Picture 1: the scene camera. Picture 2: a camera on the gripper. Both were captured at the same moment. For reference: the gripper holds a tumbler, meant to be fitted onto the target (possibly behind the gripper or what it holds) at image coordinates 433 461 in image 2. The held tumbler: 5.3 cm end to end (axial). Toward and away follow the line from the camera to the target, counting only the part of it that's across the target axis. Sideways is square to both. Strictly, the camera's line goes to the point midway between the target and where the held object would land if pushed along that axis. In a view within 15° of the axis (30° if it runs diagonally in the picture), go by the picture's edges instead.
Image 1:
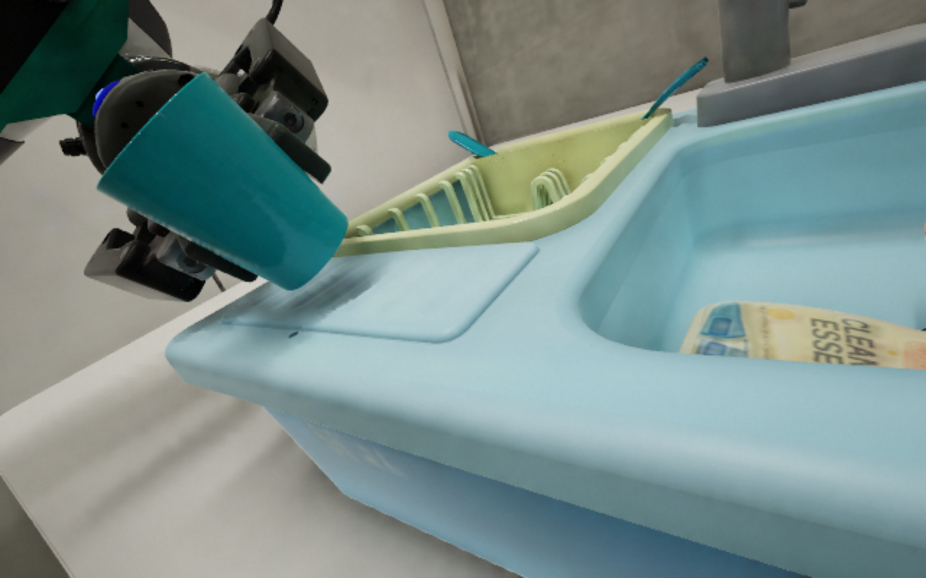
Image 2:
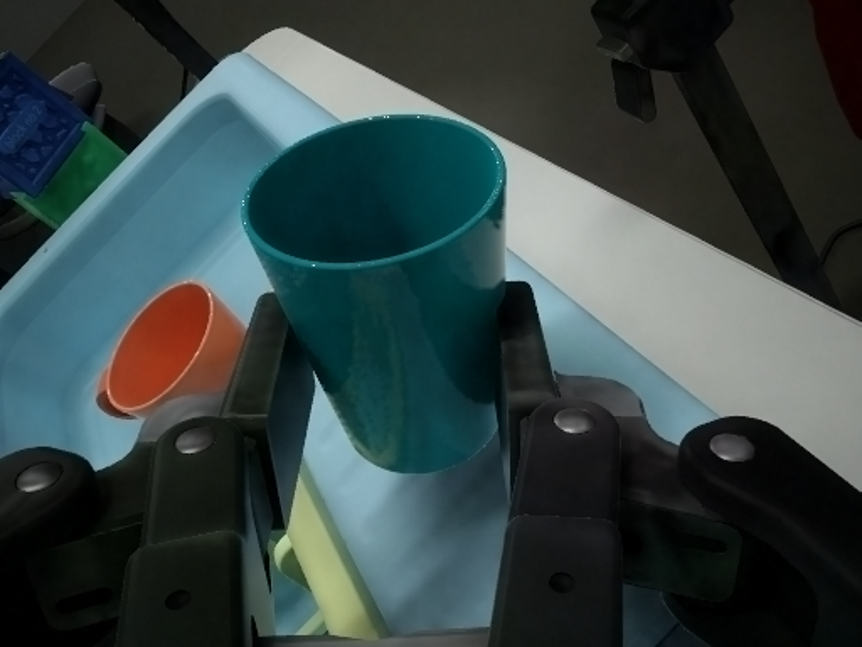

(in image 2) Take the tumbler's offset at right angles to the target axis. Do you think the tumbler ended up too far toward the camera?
Yes
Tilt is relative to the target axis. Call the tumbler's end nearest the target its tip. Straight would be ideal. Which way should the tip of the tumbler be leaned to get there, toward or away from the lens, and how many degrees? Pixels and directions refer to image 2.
Toward the lens, 13°
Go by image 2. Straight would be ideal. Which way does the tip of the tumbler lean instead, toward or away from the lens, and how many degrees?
Away from the lens, 13°
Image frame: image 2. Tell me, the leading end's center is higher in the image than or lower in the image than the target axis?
higher
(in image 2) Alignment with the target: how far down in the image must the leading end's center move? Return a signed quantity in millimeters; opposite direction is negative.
6.5
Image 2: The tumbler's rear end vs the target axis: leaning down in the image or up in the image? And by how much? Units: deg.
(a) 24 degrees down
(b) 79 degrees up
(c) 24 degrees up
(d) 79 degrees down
c
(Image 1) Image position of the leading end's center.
(317, 253)
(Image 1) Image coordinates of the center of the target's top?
(357, 281)
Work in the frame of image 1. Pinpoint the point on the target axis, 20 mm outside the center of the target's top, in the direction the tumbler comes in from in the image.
(332, 228)
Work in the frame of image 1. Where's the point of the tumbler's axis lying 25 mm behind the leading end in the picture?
(249, 202)
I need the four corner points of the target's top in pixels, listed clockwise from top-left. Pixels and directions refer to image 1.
(212, 317), (316, 258), (545, 234), (447, 332)
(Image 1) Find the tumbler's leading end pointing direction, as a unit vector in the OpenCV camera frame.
[0.62, 0.56, 0.55]
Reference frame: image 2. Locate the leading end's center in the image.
(424, 411)
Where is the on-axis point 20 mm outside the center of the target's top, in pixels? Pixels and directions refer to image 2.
(374, 416)
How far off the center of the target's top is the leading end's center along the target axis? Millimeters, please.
14.6 mm
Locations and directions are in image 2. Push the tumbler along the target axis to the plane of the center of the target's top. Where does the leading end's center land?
(465, 445)
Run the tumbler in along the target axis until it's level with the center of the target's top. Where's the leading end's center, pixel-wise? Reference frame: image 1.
(336, 291)
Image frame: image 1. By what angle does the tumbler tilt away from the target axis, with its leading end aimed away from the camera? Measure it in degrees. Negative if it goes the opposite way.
8
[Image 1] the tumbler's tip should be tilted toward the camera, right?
yes
